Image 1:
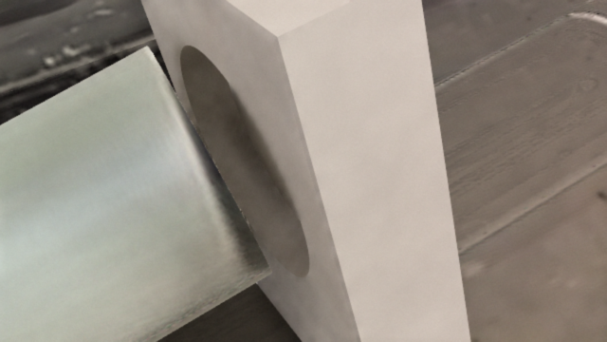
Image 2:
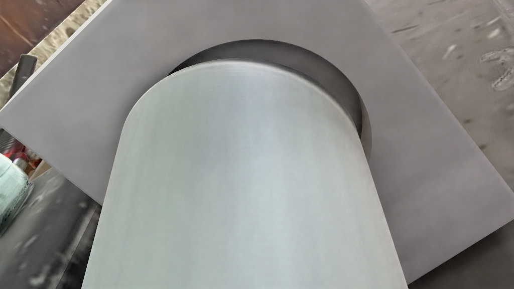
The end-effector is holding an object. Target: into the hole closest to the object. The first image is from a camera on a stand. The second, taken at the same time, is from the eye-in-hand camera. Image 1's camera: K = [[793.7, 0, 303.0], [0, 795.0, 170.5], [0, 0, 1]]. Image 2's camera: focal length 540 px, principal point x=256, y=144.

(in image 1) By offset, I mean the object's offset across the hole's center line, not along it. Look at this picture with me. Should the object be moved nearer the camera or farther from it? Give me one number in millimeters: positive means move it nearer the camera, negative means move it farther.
+1.0 mm

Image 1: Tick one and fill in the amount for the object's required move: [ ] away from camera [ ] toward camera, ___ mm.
Toward camera, 1.0 mm

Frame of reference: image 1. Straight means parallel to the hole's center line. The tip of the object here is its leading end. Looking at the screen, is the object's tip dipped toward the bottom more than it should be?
No

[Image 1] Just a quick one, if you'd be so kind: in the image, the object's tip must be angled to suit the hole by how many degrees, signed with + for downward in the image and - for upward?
+2°

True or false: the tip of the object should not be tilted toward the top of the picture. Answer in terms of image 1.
True

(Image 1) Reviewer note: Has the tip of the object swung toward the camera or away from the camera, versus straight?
The tip has swung 9° toward the camera.

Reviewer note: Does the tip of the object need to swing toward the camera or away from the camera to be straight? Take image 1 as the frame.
The tip needs to swing 9° away from the camera.

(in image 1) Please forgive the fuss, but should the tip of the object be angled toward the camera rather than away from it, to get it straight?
No

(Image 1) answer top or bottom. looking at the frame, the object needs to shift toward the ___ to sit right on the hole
bottom

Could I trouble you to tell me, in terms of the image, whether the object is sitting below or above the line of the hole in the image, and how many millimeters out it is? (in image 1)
Above, 5.1 mm
